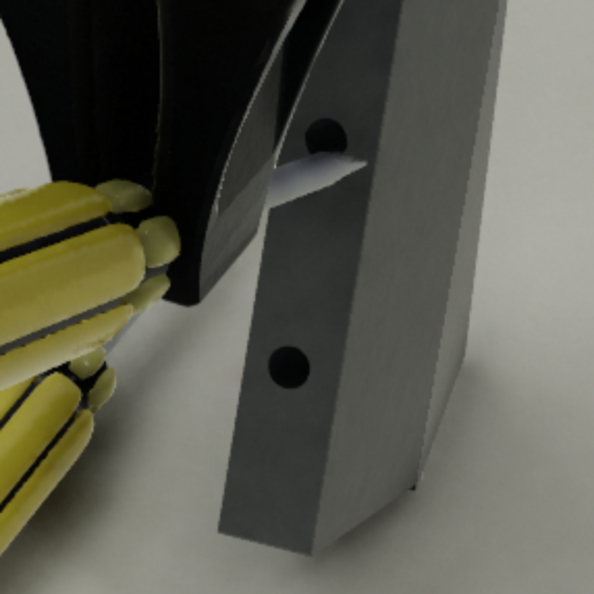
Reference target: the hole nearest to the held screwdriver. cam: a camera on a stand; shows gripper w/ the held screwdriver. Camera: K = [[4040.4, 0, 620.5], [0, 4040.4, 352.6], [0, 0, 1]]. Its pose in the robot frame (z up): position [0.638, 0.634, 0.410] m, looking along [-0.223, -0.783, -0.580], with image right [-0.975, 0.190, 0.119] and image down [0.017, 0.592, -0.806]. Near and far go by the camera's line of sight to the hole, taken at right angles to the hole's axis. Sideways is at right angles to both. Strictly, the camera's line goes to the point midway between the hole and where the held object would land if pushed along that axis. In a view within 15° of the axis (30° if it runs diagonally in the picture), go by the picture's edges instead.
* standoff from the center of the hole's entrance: 8.8 mm
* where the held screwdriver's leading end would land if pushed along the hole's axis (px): [369, 150]

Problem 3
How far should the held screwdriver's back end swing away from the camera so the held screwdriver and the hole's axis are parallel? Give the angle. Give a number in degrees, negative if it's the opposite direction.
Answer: 1

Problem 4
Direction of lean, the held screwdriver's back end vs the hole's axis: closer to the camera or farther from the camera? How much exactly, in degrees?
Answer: 1° closer

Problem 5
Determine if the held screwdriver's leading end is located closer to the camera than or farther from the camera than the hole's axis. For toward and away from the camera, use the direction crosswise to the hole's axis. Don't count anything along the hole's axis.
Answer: closer

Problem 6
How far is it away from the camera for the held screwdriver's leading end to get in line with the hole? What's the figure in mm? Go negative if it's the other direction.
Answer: 5.7

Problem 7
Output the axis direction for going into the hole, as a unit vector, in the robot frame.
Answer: [-0.47, -0.80, -0.37]
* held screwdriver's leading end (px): [350, 158]
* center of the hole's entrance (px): [326, 140]
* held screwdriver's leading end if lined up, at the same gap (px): [306, 148]
